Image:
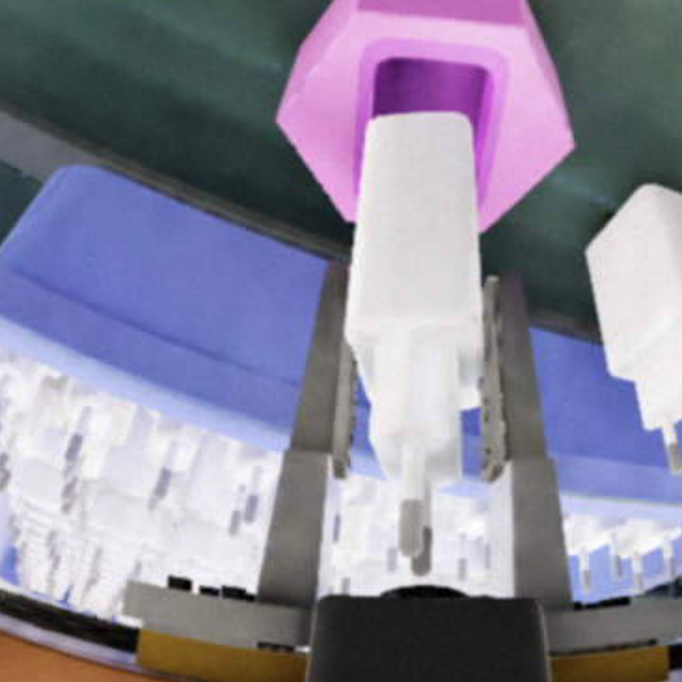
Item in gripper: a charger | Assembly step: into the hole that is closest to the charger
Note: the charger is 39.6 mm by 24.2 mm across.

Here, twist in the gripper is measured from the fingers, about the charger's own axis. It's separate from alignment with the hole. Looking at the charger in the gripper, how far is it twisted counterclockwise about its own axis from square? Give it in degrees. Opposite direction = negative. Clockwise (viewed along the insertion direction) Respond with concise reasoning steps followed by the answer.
Across its leading end, its midline runs from (374, 173) to (474, 168)
Square in the fingers, that would run from (374, 168) to (474, 172)
So it's rolled about 8° counterclockwise
Answer: 8
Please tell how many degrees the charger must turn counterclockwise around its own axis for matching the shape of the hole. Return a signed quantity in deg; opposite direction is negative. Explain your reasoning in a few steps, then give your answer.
Across its leading end, its midline runs from (374, 173) to (474, 168)
Matched to the hole, that would run from (374, 166) to (473, 174)
So it's rolled about 11° counterclockwise
Answer: -11
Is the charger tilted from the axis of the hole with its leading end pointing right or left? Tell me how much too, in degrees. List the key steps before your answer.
Leading end at (424, 170)
50 mm back along its center line: (420, 353)
If it were straight, that would be at (417, 339)
The difference has a component of 3.7 px right
At about 5.26 px/mm, that's 3.7 / 5.26 = 0.7 mm
Its tail end leans asin(0.7 / 50) = 1° that way, so its leading end points left
Answer: Left, 1°
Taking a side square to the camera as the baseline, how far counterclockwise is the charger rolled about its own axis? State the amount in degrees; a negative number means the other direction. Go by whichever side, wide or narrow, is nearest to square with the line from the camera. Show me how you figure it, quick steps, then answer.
Across its leading end, its midline runs from (374, 173) to (474, 168)
Square to the camera, that would run from (374, 169) to (474, 171)
So it's rolled about 6° counterclockwise
Answer: 6
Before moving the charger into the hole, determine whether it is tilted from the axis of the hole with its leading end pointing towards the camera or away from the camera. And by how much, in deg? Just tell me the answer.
Towards, 6°
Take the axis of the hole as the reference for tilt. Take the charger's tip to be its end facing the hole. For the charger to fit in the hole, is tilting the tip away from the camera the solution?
Yes
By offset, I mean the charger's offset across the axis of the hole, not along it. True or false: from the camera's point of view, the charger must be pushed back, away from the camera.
False
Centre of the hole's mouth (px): (426, 136)
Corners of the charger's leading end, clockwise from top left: (362, 112), (470, 106), (477, 220), (385, 224)
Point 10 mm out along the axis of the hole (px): (425, 162)
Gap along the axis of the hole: 6.4 mm
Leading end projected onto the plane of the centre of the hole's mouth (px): (424, 154)
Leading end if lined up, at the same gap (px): (426, 152)
